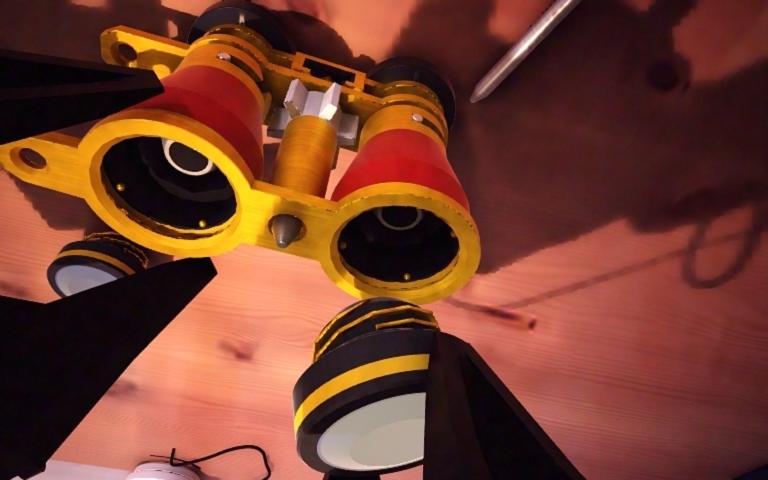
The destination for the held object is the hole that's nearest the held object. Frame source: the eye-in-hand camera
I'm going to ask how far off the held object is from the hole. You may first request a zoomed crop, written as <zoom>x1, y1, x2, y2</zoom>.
<zoom>280, 60, 700, 480</zoom>
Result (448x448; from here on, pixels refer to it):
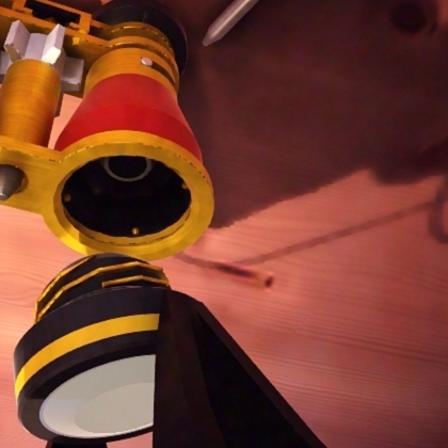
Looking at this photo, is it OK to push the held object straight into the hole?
No. Tilt the held object's tail end 15° left, pivoting on its leading end. Move the held object 6.5 mm right and 6.4 mm towards the camera. Then guide it straight in.
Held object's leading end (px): (98, 282)
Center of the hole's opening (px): (125, 209)
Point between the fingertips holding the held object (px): (132, 357)
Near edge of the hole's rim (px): (130, 155)
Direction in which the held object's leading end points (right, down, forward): [-0.21, -0.69, 0.69]
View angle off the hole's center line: 47°
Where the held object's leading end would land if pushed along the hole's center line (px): (103, 221)
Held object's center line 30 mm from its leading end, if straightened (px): (89, 382)
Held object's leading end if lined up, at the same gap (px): (122, 271)
